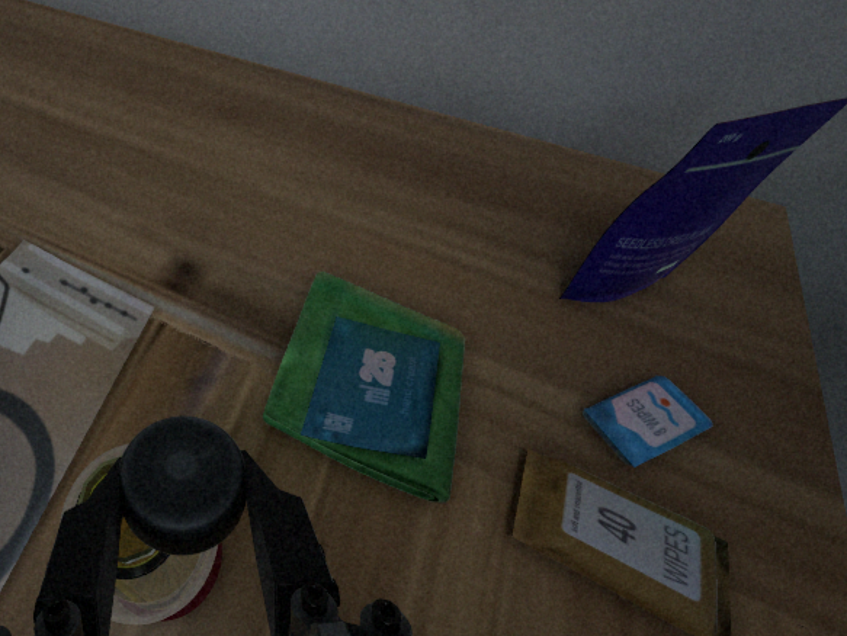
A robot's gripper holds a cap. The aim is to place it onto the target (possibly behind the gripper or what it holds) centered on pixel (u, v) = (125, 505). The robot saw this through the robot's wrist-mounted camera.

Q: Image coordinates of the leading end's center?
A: (183, 487)
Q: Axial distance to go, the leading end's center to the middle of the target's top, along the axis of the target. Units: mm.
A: Unclear from nearly end-on: roughly 11 to 31 mm. A look from the side would settle it.
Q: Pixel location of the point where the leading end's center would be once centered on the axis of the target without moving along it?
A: (116, 495)
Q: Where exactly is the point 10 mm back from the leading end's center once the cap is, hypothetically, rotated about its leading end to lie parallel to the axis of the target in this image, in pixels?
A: (182, 482)
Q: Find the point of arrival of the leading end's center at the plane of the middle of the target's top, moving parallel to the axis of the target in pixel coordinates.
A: (184, 498)
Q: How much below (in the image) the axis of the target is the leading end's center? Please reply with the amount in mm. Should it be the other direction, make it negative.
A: -2
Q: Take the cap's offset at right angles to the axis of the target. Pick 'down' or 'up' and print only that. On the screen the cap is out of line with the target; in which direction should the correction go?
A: down
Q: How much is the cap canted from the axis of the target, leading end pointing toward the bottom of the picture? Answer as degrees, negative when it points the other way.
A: +19
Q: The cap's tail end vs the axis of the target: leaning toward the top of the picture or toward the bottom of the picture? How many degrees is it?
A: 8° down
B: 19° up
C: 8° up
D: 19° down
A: B
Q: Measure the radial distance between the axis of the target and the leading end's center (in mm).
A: 22
